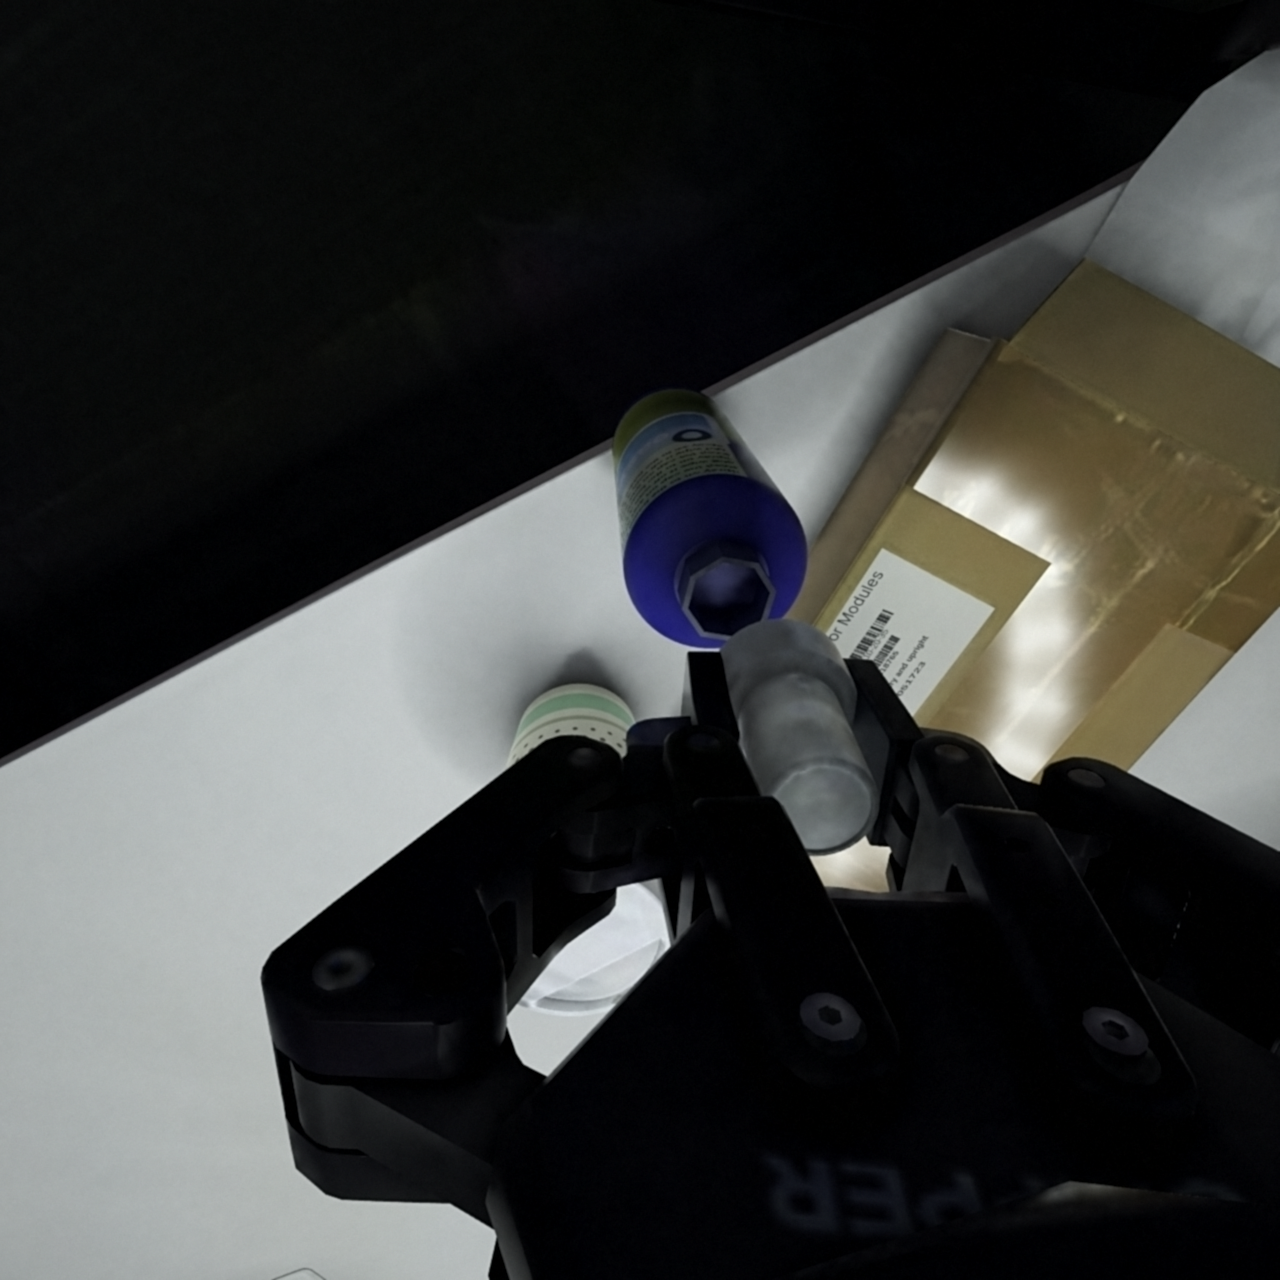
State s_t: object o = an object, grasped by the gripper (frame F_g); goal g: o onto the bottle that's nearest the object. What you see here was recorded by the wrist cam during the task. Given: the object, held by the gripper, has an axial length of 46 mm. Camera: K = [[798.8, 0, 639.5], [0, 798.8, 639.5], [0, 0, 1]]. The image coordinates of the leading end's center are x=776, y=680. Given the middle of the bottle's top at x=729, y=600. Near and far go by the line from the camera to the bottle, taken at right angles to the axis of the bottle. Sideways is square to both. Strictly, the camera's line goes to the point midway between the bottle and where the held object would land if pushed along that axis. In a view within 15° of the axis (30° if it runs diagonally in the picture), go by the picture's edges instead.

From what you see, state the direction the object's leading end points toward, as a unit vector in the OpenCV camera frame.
[-0.01, -0.41, 0.91]
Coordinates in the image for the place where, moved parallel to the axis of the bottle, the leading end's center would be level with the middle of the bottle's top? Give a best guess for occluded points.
x=747, y=612
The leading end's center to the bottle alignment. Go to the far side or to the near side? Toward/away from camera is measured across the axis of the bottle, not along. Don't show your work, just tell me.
Near side
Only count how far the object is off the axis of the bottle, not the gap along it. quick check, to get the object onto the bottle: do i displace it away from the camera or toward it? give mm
toward the camera, 4.9 mm
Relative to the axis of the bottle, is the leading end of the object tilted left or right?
Right
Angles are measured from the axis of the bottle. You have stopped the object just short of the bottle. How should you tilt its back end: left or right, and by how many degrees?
Right, 2°
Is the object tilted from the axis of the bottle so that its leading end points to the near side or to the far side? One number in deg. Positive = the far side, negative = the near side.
4
